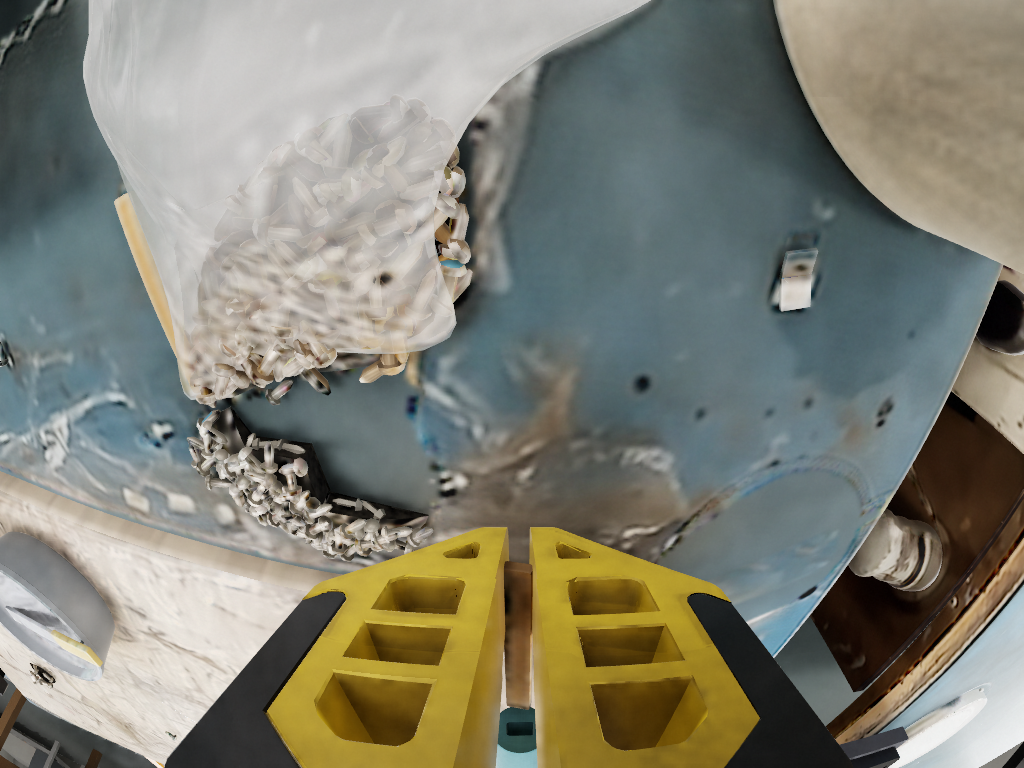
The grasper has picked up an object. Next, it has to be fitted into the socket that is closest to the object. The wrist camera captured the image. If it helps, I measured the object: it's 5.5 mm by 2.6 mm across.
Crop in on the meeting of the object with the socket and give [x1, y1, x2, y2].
[440, 630, 570, 760]
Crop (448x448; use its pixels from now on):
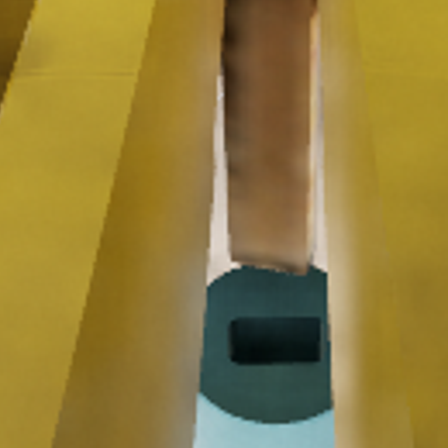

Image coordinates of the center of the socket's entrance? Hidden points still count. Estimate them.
(276, 340)

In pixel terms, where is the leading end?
(272, 257)

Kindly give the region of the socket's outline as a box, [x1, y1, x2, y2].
[227, 316, 325, 364]

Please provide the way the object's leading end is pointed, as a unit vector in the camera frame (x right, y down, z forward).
[0.01, 0.92, 0.39]

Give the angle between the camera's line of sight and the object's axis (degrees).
32°

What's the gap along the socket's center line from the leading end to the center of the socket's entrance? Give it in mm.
10 mm

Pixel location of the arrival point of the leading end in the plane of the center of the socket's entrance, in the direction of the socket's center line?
(272, 315)

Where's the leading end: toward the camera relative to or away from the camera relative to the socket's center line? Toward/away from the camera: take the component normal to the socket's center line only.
Away

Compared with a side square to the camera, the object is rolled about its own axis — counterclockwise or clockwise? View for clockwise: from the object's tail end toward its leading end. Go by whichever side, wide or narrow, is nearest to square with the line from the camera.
Clockwise

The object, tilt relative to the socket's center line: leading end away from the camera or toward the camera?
Toward

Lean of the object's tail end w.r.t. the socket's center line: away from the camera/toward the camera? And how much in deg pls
Away, 5°

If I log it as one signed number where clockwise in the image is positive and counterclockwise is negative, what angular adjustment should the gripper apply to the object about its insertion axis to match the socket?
-13°
